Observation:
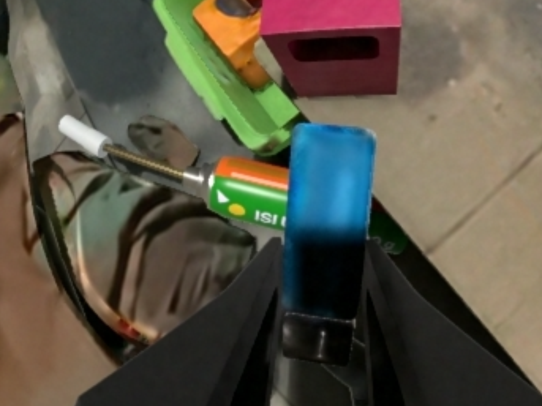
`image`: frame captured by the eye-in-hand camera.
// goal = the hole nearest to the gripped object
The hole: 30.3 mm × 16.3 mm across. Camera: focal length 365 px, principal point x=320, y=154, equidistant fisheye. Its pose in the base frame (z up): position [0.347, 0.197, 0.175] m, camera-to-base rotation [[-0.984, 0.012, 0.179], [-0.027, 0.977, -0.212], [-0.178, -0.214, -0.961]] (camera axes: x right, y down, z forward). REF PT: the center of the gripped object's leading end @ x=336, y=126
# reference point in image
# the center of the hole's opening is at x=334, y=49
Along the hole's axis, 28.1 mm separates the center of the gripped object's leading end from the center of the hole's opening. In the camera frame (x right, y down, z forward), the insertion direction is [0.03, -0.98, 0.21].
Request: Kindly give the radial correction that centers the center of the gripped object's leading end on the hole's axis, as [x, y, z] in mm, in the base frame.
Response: [1.4, 0.0, -3.5]
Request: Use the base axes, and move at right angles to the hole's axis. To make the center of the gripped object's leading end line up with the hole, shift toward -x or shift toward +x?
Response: +x
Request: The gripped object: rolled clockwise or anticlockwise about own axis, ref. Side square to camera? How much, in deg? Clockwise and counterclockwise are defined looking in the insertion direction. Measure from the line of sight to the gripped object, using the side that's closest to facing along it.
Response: anticlockwise, 7 degrees
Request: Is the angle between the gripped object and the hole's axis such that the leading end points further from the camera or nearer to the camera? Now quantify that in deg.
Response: nearer, 13 degrees
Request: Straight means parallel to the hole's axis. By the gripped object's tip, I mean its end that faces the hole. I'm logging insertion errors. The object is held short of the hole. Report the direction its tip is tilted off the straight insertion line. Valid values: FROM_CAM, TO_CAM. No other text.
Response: TO_CAM
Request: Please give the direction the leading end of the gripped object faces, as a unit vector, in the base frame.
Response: [-0.10, -0.97, 0.21]
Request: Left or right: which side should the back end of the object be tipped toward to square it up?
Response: Right
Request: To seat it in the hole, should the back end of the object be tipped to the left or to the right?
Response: right
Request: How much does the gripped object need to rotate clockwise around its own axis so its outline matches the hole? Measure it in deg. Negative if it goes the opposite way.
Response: -1
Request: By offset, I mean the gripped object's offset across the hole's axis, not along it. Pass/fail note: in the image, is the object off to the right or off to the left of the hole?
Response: Off to the right
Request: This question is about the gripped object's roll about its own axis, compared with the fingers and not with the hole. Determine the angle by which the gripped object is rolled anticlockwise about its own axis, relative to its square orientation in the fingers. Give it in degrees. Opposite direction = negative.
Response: 8
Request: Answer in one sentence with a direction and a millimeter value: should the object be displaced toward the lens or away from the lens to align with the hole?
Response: It should be displaced 3.7 mm away from the lens.
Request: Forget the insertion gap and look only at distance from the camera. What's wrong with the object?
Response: Too close to the camera.
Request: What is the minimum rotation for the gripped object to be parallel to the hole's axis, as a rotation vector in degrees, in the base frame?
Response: [12, 0, 6]
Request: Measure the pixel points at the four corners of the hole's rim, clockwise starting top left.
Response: x=284, y=40, x=379, y=35, x=380, y=58, x=296, y=62
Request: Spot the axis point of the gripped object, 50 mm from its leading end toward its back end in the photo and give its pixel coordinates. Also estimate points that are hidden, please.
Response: x=321, y=285
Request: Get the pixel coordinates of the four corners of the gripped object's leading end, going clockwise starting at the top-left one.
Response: x=293, y=121, x=376, y=127, x=376, y=130, x=300, y=124
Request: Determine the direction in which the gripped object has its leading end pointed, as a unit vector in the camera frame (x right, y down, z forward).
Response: [0.09, -1.00, -0.01]
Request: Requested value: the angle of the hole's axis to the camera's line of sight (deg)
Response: 61 degrees
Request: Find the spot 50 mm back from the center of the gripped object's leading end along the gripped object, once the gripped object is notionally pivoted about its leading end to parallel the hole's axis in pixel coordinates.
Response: x=332, y=295
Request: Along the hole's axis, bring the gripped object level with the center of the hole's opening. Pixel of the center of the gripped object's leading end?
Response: x=337, y=44
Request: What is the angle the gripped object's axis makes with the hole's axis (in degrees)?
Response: 13 degrees
